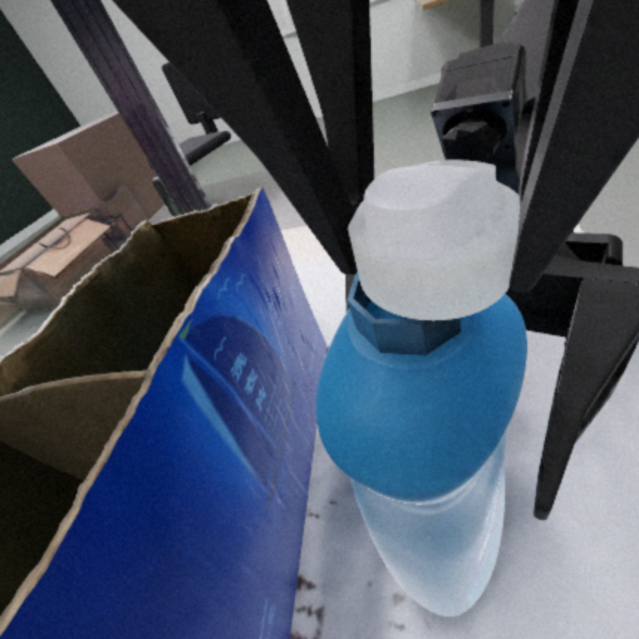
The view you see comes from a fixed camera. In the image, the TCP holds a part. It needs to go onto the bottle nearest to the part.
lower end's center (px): (430, 267)
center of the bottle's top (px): (402, 284)
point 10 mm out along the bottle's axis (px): (395, 250)
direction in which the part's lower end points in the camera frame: [0.24, 0.74, 0.63]
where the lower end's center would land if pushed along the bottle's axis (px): (432, 281)
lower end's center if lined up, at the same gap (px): (399, 270)
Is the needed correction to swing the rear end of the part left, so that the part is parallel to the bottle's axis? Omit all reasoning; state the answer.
yes
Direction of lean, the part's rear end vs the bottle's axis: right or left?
right
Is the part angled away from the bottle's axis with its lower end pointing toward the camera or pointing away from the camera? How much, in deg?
1° away
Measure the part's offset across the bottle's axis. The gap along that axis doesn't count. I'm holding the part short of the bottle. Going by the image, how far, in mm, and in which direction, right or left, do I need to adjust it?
6.7 mm, left
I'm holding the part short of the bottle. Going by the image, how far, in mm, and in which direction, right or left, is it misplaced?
6.7 mm, right
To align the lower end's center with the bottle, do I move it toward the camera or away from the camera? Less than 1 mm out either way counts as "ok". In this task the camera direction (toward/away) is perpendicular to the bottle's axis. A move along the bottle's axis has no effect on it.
ok
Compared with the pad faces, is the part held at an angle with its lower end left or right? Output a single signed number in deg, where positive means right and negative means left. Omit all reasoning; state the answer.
0
